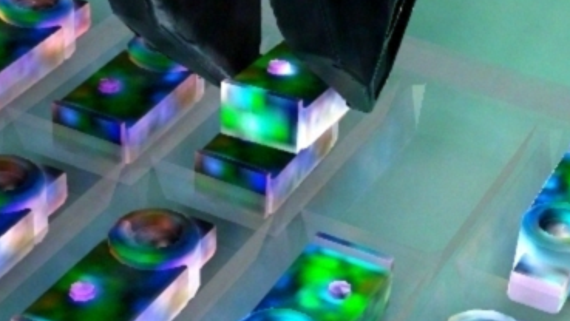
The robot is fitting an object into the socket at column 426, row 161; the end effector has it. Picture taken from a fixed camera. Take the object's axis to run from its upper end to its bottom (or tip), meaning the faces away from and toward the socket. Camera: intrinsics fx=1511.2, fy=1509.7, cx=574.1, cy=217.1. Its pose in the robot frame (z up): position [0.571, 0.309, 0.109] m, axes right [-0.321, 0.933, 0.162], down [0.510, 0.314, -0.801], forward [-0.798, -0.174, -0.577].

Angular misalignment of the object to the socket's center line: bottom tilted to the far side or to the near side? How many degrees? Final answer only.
Near side, 5°

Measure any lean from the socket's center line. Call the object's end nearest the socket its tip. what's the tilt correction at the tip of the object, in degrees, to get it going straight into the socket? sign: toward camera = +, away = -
-5°

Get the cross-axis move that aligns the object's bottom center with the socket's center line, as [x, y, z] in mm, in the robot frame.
[-6.3, 16.4, 0.0]

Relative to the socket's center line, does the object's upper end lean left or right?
Left

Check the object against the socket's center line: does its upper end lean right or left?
Left

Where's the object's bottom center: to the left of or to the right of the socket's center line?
Left

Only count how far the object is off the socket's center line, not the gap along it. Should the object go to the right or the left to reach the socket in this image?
The right

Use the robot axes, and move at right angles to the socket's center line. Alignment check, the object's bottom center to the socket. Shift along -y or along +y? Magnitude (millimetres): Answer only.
+y, 16 mm

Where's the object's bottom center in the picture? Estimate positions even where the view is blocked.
[312, 98]

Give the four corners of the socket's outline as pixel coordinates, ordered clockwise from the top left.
[416, 80], [539, 121], [439, 256], [298, 207]

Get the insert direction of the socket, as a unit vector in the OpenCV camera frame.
[-0.16, 0.80, 0.58]

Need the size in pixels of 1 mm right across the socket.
6.7

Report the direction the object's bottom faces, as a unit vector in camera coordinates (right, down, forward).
[-0.13, 0.85, 0.50]

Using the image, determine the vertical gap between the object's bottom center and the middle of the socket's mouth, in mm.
9 mm

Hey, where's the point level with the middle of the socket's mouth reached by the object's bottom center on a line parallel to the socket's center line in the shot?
[308, 148]

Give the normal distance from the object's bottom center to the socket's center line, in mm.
18 mm
